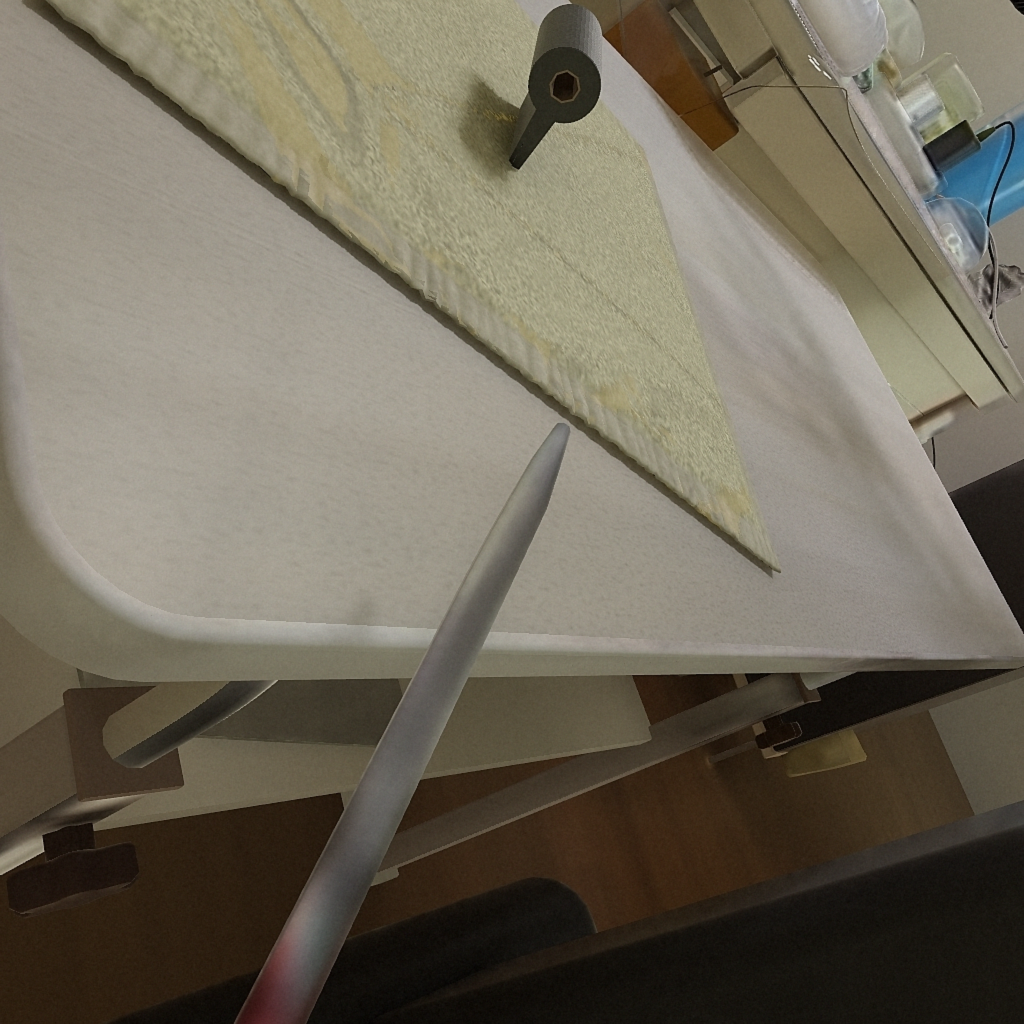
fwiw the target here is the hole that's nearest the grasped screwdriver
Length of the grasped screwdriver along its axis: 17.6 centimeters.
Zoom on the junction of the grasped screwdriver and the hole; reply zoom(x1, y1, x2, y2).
zoom(310, 0, 920, 610)
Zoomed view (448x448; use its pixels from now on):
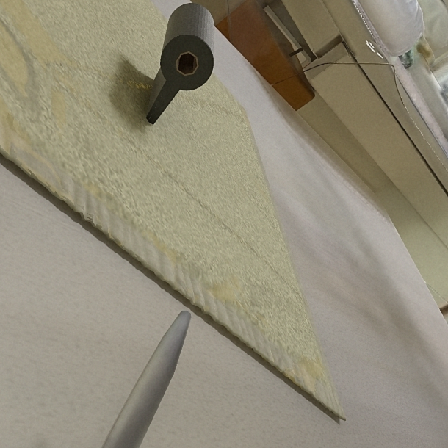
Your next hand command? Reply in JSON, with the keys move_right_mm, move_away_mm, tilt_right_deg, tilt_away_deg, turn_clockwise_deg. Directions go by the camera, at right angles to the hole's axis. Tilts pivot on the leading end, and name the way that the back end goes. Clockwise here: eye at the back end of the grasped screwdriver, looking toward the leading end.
{"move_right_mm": -6.0, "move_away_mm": -2.1, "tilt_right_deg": 16, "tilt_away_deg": -5, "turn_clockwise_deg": 0}
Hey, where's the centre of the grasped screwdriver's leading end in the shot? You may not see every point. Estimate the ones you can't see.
(186, 314)
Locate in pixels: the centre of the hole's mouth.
(186, 63)
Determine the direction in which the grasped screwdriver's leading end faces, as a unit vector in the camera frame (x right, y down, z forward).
[0.35, -0.67, 0.66]
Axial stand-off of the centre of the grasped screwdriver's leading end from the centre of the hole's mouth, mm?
165 mm
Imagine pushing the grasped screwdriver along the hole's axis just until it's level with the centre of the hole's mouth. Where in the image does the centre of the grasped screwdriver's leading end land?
(201, 70)
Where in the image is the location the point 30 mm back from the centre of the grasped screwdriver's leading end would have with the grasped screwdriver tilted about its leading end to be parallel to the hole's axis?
(180, 408)
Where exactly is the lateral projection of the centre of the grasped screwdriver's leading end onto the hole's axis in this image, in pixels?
(159, 303)
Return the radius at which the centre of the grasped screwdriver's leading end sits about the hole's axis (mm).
6 mm
